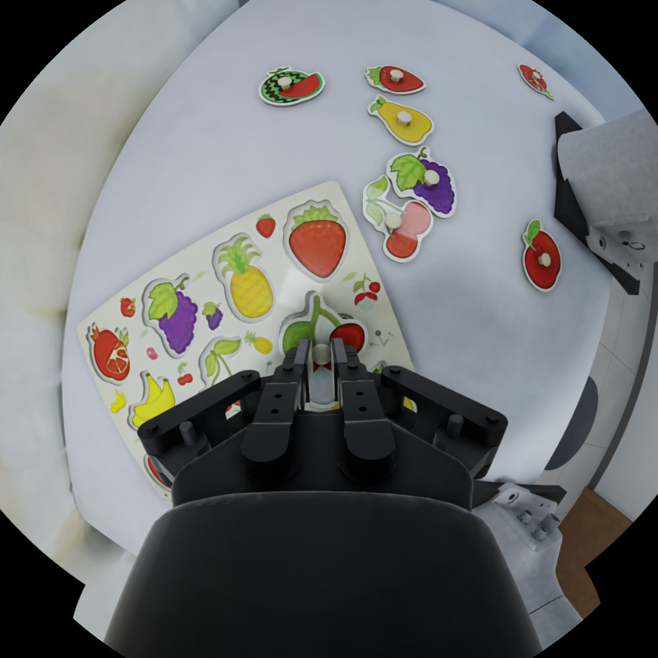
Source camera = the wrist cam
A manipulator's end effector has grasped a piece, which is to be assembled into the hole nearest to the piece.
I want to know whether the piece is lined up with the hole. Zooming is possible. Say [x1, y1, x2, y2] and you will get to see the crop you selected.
[230, 290, 410, 470]
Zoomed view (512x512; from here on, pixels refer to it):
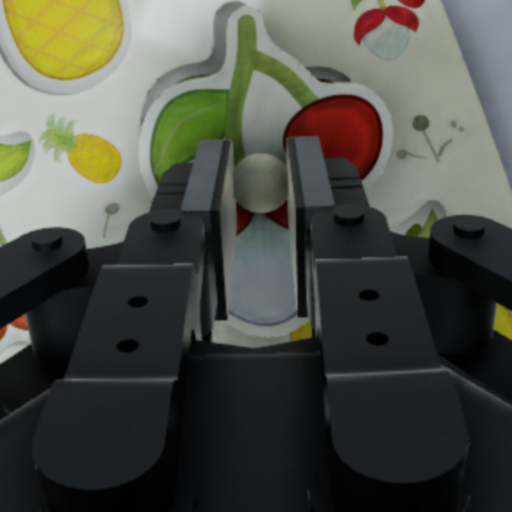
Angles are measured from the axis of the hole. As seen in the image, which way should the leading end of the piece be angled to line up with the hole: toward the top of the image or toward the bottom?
bottom
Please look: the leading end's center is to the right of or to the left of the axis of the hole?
Right
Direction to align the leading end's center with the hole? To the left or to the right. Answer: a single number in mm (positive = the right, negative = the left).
-4
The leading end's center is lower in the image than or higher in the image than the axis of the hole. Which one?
Lower
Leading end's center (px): [255, 180]
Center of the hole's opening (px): [242, 157]
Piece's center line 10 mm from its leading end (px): [254, 195]
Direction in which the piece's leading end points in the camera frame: [-0.02, -0.22, 0.98]
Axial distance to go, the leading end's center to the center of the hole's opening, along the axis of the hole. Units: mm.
Unclear from nearly end-on: roughly 17 to 38 mm. A side view would help.
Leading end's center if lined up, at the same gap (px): [237, 177]
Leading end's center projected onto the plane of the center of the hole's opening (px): [257, 160]
